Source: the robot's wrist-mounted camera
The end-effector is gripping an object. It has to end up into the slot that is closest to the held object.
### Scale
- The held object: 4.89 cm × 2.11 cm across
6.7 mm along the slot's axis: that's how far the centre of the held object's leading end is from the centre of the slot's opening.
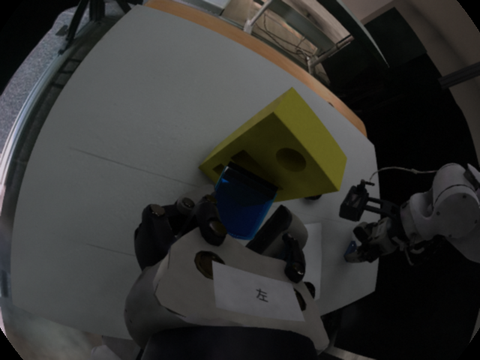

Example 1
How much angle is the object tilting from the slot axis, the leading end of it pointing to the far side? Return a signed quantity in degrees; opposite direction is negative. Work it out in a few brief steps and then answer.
If it were straight, the object would be seen about 59° from end-on
It's seen about 71° from end-on
Its tail end leans 71 - 59 = 12° to the far side, so its leading end points to the near side
Answer: -12

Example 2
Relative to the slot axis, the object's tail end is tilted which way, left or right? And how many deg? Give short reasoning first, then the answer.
Leading end at (252,176)
30 mm back along its center line: (237,206)
If it were straight, that would be at (235,203)
The difference has a component of 3.3 px right
At about 1.22 px/mm, that's 3.3 / 1.22 = 2.7 mm
Its tail end leans asin(2.7 / 30) = 5° that way, so its leading end points left
Answer: Right, 5°

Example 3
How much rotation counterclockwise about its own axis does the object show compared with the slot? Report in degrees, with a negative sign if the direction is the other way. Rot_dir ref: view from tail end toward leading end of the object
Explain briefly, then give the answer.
Across its leading end, its midline runs from (229,163) to (275,188)
Matched to the slot, that would run from (231,161) to (271,189)
So it's rolled about 18° counterclockwise
Answer: 18

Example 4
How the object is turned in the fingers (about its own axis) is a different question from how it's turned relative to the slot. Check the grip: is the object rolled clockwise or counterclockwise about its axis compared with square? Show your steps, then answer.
Across its leading end, its midline runs from (229,163) to (275,188)
Square in the fingers, that would run from (229,162) to (273,189)
So it's rolled about 8° counterclockwise
Answer: Counterclockwise

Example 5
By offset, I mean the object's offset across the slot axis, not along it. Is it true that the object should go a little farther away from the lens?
Yes

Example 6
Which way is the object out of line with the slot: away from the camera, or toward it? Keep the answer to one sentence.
It is out of line toward the camera.

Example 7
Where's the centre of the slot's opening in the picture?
(256,173)

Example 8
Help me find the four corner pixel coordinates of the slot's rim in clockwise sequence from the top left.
(230,157), (243,149), (284,189), (267,193)

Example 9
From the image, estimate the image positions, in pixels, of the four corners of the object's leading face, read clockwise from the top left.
(230,160), (278,186), (272,190), (227,166)

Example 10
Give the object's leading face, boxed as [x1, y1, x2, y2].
[227, 160, 278, 190]

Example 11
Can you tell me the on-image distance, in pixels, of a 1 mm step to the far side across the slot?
0.6

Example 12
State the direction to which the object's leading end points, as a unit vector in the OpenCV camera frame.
[0.45, -0.85, 0.28]

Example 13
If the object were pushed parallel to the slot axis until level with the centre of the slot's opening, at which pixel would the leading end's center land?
(256,170)
